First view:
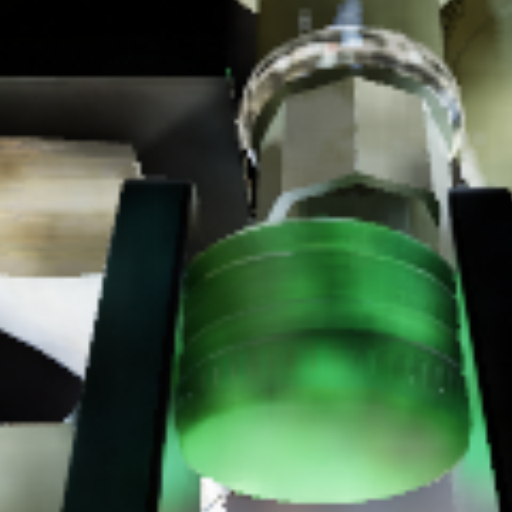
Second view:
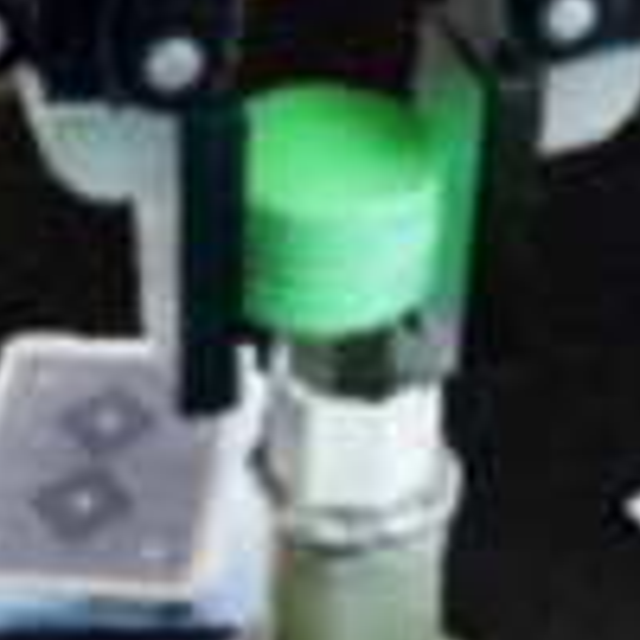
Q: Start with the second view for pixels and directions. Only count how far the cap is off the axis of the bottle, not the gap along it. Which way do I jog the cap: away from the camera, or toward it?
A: toward
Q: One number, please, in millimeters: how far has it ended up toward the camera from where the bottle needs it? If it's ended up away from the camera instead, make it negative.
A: -3.3 mm
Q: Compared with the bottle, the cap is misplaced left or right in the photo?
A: Left
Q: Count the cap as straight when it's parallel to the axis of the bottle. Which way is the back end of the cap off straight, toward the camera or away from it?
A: Toward the camera, by 5°.
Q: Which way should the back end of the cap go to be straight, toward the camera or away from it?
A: Away from the camera, by 5°.
